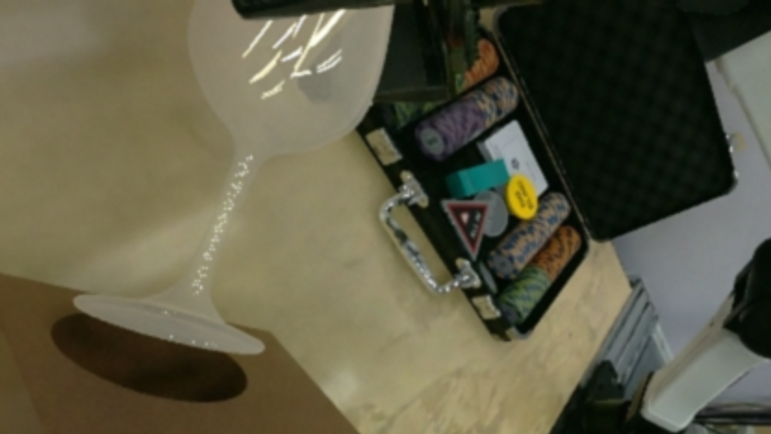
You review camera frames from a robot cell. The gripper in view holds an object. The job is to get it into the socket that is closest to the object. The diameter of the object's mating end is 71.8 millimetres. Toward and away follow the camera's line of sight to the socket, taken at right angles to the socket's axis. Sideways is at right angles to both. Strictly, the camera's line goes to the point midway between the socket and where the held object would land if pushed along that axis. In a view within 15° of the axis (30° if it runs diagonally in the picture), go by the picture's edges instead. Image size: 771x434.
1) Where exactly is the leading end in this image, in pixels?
(176, 329)
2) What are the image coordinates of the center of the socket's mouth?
(160, 356)
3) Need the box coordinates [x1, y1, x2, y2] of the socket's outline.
[50, 312, 247, 402]
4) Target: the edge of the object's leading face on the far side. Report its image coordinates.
(184, 320)
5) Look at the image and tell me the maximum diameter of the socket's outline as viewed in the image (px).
204
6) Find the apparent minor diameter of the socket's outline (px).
72
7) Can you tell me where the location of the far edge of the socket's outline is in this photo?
(176, 328)
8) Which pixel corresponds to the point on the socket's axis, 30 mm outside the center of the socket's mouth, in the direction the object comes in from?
(192, 302)
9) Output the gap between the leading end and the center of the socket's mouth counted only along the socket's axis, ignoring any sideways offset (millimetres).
15.2
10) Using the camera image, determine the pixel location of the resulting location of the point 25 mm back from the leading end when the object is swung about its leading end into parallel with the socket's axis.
(203, 284)
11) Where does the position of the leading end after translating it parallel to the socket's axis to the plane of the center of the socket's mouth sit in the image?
(160, 356)
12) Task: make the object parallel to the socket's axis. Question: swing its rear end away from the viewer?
no
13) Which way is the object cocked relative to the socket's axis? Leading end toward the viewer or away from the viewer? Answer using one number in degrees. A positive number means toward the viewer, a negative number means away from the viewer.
14
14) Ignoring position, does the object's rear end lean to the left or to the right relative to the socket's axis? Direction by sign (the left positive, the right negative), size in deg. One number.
7
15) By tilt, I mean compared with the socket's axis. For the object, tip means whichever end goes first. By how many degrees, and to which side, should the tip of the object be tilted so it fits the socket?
7° to the left
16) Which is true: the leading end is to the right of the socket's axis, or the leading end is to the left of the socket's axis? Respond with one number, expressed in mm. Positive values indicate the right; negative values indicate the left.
0.0
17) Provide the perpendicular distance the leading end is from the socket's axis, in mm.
0.0
